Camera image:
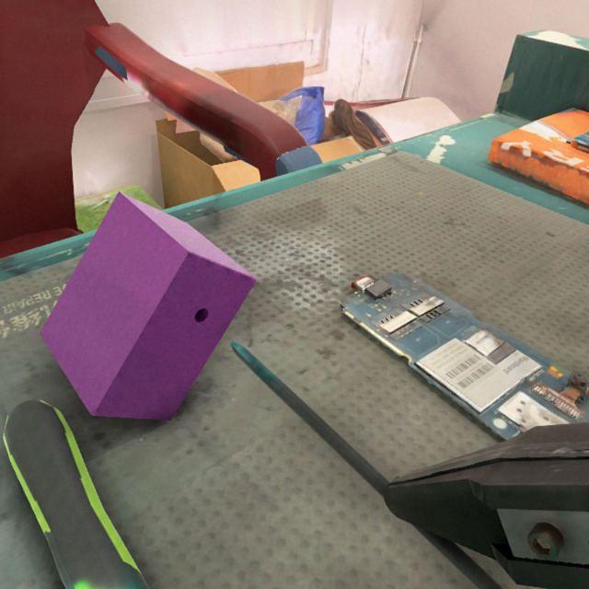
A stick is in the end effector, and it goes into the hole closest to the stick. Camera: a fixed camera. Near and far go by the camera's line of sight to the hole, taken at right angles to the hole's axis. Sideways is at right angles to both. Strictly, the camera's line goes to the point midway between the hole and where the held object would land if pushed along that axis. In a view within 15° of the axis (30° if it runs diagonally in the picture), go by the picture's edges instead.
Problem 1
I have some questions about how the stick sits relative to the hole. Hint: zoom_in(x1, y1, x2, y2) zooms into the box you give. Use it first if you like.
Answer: zoom_in(180, 290, 310, 420)
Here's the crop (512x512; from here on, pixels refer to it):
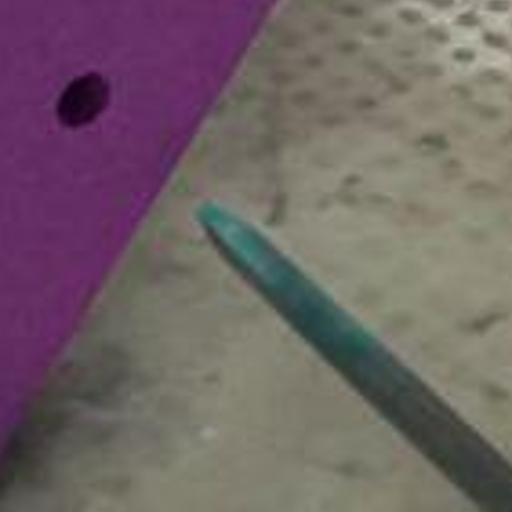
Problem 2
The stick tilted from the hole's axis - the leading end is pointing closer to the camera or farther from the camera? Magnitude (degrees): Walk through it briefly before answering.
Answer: Leading end at [204, 211]
30 mm back along its center line: [470, 463]
If it were straight, that would be at [448, 449]
The difference has a component of 30.6 px farther from the camera
At about 7.06 px/mm, that's 30.6 / 7.06 = 4.3 mm
Its tail end leans asin(4.3 / 30) = 8° that way, so its leading end points closer to the camera
So: Closer, 8°
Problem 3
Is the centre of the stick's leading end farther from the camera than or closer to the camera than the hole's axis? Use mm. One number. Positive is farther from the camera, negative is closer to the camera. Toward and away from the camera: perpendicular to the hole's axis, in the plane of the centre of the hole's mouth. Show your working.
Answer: Leading end at [204, 211], hole at [83, 100]
Gap along the axis ≈ 10.6 mm
Pushed straight in, it lands at [131, 139]
Its miss has a component of 61.3 px farther from the camera
Scale that way ≈ 8.52 px/mm
Offset = 61.3 / 8.52 = 7.2 mm
So: 7.2
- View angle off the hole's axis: 47°
